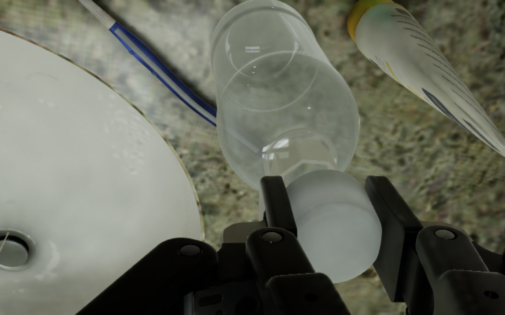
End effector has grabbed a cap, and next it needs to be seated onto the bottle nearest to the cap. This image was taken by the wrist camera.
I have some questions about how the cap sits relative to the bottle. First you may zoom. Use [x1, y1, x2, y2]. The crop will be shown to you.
[220, 80, 420, 280]
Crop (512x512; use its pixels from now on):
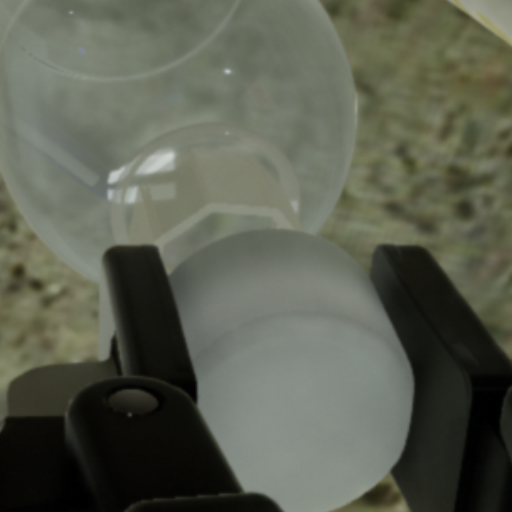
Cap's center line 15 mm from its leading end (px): [286, 403]

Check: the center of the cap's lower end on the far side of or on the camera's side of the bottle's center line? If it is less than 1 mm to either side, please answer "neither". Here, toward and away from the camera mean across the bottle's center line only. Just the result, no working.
Camera's side
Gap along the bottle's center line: 20.6 mm
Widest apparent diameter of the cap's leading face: 241 px
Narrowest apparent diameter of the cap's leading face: 202 px
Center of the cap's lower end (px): [261, 334]
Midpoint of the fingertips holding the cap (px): [257, 317]
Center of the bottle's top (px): [228, 276]
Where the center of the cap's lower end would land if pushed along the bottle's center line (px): [231, 246]

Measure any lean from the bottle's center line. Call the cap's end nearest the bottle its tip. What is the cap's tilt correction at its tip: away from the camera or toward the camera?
The tip needs 4° toward the camera.

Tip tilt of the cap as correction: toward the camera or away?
As correction, the tip should be tilted 4° toward the camera.
